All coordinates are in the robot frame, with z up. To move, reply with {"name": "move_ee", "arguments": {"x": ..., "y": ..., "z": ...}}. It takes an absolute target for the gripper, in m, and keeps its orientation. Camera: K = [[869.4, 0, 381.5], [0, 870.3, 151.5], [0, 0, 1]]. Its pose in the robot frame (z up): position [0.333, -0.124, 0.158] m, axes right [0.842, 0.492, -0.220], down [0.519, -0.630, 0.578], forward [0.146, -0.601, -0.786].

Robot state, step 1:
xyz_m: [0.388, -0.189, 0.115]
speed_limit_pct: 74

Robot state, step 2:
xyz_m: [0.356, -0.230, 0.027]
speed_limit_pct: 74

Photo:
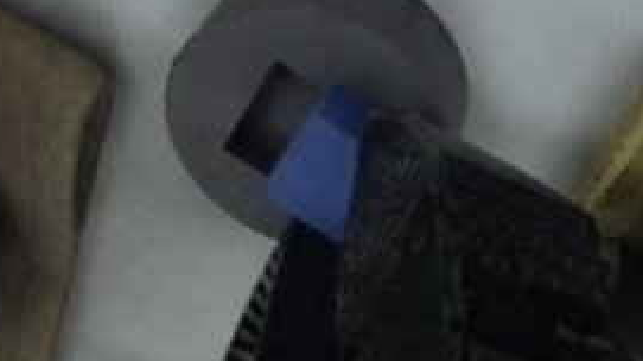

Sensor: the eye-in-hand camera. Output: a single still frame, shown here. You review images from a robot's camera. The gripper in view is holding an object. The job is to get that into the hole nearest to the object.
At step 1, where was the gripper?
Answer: [0.388, -0.189, 0.115]
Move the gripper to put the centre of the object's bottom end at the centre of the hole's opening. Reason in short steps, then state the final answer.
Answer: Now at [0.356, -0.230, 0.027]
Move by [-0.010, -0.007, -0.003]
x: 0.356 - 0.010 = 0.346
y: -0.230 - 0.007 = -0.237
z: 0.027 - 0.003 = 0.024
Answer: {"name": "move_ee", "arguments": {"x": 0.346, "y": -0.237, "z": 0.024}}
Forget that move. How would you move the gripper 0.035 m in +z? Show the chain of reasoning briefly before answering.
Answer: Now at [0.356, -0.230, 0.027]
Move by [0.000, 0.000, 0.035]
x: 0.356 + 0.000 = 0.356
y: -0.230 + 0.000 = -0.230
z: 0.027 + 0.035 = 0.062
Answer: {"name": "move_ee", "arguments": {"x": 0.356, "y": -0.230, "z": 0.062}}
